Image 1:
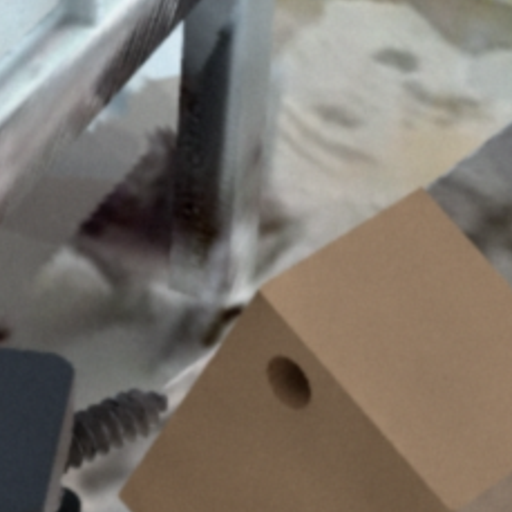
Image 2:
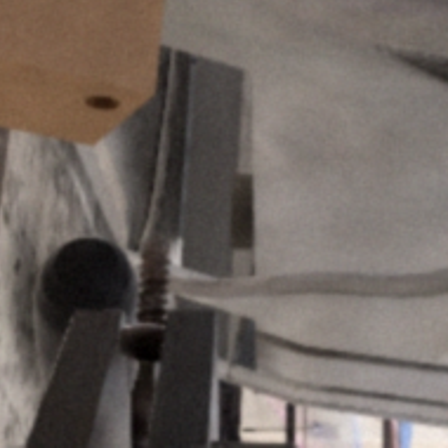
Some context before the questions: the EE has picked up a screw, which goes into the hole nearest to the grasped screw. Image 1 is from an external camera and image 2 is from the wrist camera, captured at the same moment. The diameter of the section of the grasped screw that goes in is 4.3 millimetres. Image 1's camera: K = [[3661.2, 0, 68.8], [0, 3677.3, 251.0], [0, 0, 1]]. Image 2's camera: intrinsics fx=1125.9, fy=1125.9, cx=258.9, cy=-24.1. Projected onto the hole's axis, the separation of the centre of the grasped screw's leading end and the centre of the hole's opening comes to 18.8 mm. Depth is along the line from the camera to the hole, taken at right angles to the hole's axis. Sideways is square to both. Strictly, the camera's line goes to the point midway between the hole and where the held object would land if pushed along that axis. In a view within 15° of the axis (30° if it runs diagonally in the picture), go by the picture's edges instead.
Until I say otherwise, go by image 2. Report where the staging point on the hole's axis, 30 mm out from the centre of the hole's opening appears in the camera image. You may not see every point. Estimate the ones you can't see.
(77, 310)
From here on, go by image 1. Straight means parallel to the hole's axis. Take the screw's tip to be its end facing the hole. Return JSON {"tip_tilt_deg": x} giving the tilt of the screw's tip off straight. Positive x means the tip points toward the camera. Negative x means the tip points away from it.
{"tip_tilt_deg": 4}
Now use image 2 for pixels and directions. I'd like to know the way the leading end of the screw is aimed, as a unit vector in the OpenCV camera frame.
[0.02, -0.80, 0.60]
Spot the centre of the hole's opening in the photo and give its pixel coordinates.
(102, 102)
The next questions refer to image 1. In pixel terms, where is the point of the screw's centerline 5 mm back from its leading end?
(117, 422)
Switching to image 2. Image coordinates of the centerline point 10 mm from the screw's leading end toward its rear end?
(151, 305)
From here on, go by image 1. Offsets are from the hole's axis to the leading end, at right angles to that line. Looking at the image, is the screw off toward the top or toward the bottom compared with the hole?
It's off toward the top of the image.
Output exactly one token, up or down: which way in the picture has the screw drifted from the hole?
up
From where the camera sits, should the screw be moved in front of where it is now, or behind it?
behind
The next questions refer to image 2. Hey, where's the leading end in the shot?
(157, 236)
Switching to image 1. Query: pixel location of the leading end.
(164, 400)
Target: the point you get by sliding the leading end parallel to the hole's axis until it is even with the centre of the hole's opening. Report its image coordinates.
(315, 306)
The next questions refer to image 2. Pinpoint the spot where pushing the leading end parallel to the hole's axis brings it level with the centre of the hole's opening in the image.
(168, 112)
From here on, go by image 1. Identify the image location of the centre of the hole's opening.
(288, 382)
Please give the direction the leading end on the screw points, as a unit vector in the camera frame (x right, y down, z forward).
[0.79, -0.33, 0.51]
